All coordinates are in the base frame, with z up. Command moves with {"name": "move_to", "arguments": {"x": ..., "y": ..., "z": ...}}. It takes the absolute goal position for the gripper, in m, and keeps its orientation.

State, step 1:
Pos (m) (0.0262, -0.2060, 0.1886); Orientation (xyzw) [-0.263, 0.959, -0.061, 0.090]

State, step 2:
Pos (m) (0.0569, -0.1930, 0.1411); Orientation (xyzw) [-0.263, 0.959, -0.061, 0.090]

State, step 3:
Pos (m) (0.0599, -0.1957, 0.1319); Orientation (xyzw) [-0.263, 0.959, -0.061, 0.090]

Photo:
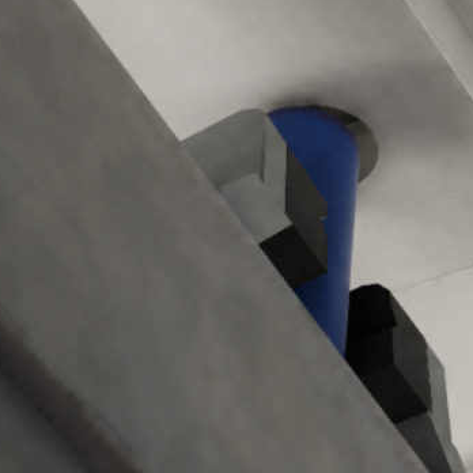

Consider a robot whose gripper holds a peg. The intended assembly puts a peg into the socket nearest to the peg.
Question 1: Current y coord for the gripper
-0.1957 m
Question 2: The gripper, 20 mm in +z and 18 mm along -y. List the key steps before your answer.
Now at (0.0599, -0.1957, 0.1319)
Move by (0.0000, -0.0180, 0.0200)
x: 0.0599 + 0.0000 = 0.0599
y: -0.1957 - 0.0180 = -0.2137
z: 0.1319 + 0.0200 = 0.1519
=> {"name": "move_to", "arguments": {"x": 0.0599, "y": -0.2137, "z": 0.1519}}
